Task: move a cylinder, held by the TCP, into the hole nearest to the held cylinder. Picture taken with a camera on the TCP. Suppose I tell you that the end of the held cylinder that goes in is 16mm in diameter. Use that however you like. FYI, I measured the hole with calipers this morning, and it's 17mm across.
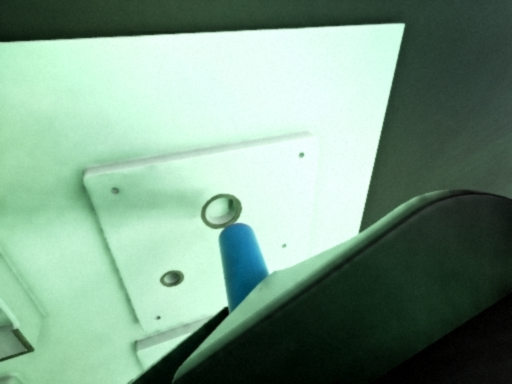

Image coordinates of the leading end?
(236, 238)
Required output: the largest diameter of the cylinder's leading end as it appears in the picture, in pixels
37
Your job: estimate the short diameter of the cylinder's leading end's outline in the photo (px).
30
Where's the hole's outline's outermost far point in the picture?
(227, 223)
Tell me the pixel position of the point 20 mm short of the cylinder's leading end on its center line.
(244, 268)
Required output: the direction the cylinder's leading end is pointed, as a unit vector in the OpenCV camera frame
[-0.20, -0.42, 0.89]
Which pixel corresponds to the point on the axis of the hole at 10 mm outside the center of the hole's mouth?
(227, 222)
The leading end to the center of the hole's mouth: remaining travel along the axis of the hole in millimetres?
28.1 mm
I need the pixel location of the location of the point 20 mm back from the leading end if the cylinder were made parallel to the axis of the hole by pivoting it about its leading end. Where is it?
(252, 271)
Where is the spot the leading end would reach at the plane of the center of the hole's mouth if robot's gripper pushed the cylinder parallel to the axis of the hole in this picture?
(220, 203)
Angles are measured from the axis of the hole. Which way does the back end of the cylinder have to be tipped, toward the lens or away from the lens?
Away from the lens
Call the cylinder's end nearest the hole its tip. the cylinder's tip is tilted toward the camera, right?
no
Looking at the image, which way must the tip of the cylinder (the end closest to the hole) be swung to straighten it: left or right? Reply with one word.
left
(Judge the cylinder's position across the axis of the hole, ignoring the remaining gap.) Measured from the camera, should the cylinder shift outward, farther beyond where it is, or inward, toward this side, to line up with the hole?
Outward
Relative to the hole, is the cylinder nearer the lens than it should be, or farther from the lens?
Nearer
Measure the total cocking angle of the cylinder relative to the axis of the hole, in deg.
11
